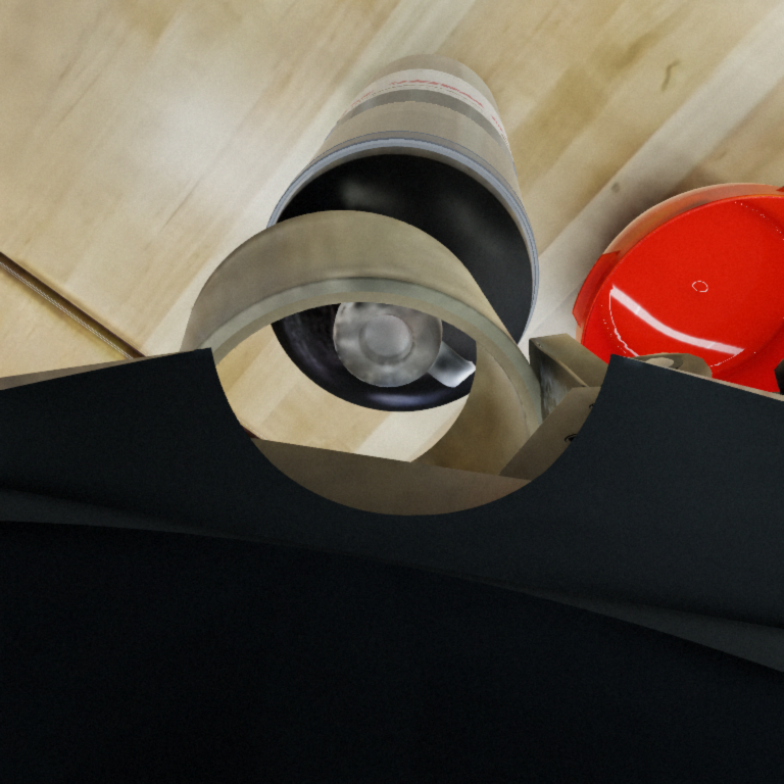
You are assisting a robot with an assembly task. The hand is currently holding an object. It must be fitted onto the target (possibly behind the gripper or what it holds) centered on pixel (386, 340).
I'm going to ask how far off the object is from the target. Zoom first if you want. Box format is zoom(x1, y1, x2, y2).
zoom(160, 150, 580, 570)
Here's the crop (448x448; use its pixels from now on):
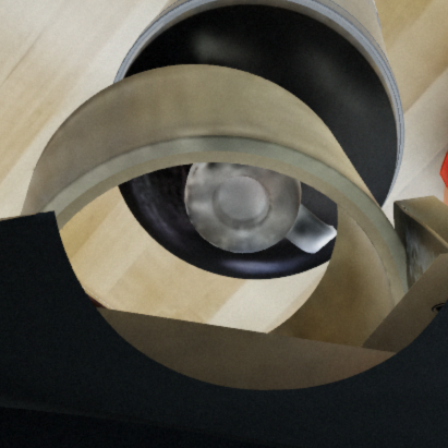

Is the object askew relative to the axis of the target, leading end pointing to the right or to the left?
Left

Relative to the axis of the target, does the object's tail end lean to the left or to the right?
Right

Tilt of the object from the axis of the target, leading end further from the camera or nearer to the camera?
Further

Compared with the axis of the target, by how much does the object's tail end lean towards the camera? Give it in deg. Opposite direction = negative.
4

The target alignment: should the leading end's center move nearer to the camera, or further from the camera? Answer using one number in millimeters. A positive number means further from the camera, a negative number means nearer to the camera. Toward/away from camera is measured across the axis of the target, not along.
-2.7

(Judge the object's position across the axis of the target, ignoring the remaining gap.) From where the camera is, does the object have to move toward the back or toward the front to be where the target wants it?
front

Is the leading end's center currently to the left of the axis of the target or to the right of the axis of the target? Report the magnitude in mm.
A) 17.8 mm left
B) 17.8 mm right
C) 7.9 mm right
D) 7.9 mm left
D

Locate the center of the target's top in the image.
(241, 203)

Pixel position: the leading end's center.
(194, 227)

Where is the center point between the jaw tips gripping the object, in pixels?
(204, 277)

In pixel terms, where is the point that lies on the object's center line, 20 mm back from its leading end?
(201, 269)

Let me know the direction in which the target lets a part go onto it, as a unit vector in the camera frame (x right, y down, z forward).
[0.07, -0.43, 0.90]

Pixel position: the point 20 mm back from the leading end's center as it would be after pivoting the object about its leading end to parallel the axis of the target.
(180, 273)
